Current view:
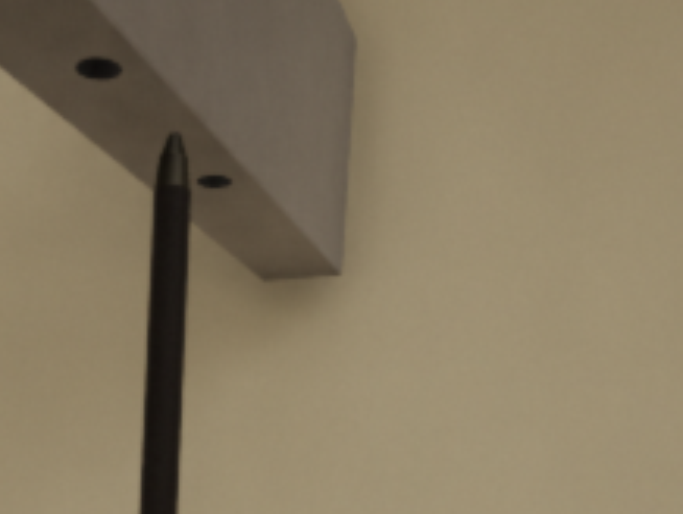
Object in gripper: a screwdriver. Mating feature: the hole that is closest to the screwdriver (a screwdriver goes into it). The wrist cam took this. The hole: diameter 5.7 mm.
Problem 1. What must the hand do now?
Swing the screwdriver's tail end 4.7° away from the viewer, pivoting on its leading end. Shift the screwdriver 9.6 mm to the left and 2.2 mm away from the viewer. Then slide it straight in.
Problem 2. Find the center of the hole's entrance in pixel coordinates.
(98, 69)
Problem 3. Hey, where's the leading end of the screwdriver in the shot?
(174, 135)
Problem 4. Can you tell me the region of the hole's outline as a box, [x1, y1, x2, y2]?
[75, 57, 122, 79]
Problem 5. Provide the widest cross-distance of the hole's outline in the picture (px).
46 px
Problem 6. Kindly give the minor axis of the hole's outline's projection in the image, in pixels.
22 px
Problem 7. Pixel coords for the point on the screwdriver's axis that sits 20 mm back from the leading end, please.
(167, 300)
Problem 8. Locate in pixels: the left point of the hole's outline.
(75, 68)
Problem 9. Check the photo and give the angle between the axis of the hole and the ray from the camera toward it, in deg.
65.3°
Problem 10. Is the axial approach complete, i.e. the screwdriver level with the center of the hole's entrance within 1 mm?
no
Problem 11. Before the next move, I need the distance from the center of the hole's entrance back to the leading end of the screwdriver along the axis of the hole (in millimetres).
8.4 mm
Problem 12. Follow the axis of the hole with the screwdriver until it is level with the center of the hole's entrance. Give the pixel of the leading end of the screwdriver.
(178, 63)
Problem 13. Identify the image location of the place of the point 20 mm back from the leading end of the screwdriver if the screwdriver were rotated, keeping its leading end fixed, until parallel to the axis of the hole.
(166, 304)
